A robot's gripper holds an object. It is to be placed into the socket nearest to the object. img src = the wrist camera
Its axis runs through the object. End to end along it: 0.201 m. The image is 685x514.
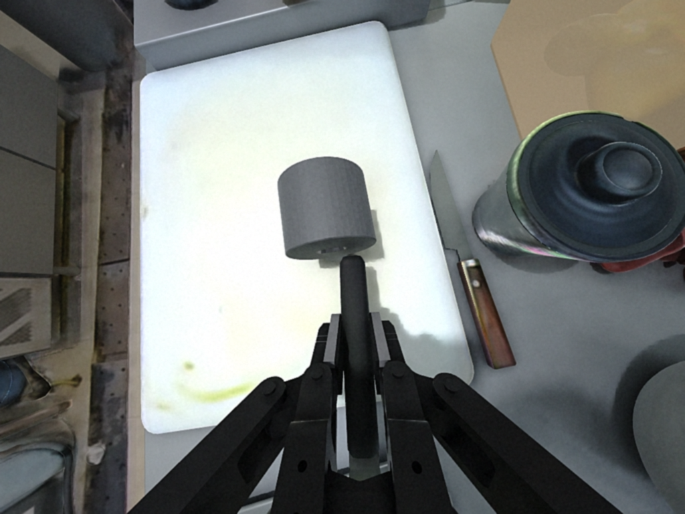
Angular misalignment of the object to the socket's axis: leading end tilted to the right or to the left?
right

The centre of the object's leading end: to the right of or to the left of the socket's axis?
right

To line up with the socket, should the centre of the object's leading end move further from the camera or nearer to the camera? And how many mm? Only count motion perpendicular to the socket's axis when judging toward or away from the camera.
Can't tell exactly from this view: somewhere between 5 mm nearer and 9 mm further. I'd look again from closer, or from another side.

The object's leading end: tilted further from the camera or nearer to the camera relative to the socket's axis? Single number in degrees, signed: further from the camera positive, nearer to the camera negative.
+15

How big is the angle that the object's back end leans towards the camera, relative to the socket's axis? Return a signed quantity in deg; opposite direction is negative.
+15
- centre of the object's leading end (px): (351, 256)
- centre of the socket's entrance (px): (331, 250)
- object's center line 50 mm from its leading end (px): (356, 335)
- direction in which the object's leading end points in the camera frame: [-0.04, -0.91, 0.40]
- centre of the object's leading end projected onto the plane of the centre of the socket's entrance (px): (350, 247)
